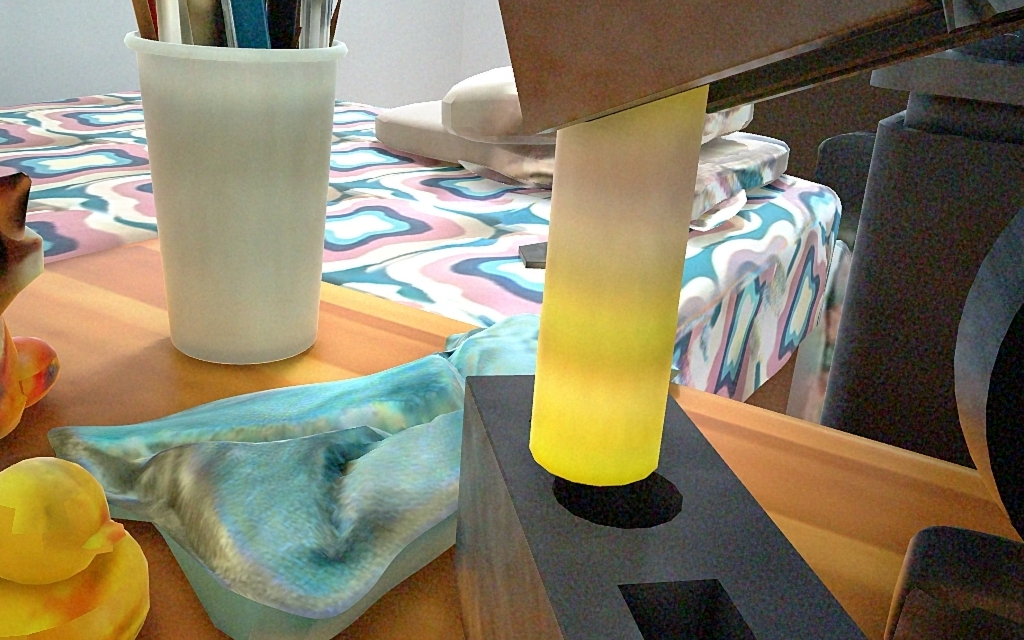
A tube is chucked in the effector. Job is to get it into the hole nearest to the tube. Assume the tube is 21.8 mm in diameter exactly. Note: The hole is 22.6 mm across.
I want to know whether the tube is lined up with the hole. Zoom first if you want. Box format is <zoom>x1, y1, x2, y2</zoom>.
<zoom>360, 30, 930, 600</zoom>
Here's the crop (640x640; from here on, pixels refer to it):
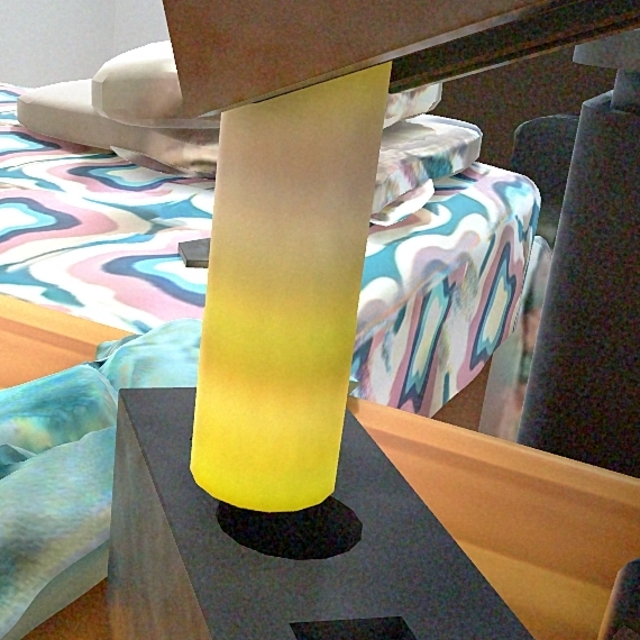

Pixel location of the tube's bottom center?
(262, 475)

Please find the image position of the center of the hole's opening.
(289, 519)

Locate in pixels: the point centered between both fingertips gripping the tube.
(303, 22)

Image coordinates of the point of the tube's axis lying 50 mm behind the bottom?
(298, 152)

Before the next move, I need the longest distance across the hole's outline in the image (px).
148 px

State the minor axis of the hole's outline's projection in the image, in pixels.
72 px

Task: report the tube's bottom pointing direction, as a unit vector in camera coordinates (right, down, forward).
[-0.07, 0.93, 0.37]

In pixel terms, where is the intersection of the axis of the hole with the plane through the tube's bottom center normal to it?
(294, 474)

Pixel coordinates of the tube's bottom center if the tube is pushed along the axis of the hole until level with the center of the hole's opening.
(257, 520)

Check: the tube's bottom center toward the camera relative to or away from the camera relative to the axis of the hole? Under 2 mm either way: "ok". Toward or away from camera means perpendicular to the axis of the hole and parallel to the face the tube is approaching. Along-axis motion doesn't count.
ok

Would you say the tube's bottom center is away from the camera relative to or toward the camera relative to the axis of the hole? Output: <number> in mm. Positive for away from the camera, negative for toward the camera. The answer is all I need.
-1

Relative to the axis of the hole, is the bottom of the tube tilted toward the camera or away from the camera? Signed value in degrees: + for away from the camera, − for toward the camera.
1.8

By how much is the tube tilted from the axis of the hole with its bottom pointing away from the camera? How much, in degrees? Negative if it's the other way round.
1.8
